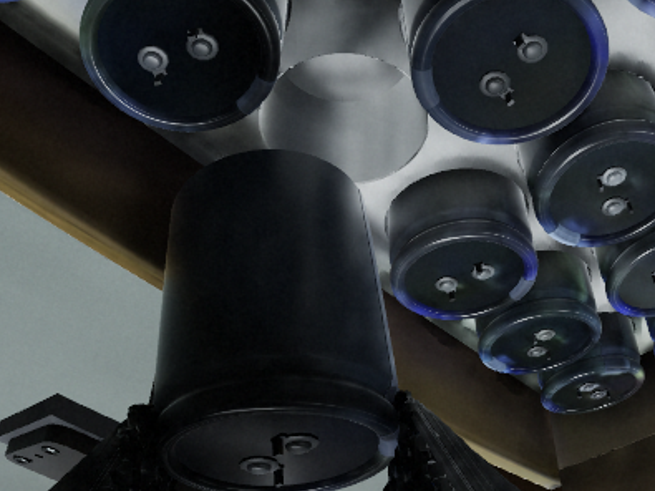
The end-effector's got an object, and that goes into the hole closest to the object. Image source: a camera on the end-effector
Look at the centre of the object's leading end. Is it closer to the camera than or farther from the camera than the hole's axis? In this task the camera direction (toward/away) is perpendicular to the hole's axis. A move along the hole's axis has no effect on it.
closer
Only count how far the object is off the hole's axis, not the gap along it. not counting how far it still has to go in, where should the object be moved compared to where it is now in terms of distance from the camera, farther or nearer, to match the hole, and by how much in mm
farther, 1.3 mm
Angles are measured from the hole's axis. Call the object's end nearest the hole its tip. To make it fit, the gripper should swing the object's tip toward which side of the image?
Right
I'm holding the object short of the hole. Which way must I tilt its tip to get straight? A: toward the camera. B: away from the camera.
A
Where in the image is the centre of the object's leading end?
(268, 219)
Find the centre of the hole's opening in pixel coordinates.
(344, 125)
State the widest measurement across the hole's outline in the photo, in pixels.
167 px
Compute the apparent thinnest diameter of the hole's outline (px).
129 px
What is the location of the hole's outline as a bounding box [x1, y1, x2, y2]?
[260, 55, 427, 184]
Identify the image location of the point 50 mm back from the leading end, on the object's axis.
(278, 461)
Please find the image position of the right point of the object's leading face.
(365, 217)
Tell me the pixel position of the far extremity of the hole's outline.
(337, 184)
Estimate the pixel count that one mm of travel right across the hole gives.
4.3
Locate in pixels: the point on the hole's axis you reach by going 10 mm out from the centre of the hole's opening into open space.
(343, 154)
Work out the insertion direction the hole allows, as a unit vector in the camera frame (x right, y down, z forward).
[0.10, -0.69, 0.72]
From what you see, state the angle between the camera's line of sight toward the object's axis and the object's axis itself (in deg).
46 degrees
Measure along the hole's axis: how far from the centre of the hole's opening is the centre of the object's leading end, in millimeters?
31.9 mm
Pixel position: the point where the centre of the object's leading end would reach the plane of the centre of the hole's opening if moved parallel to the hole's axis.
(282, 116)
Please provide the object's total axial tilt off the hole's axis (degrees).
8 degrees
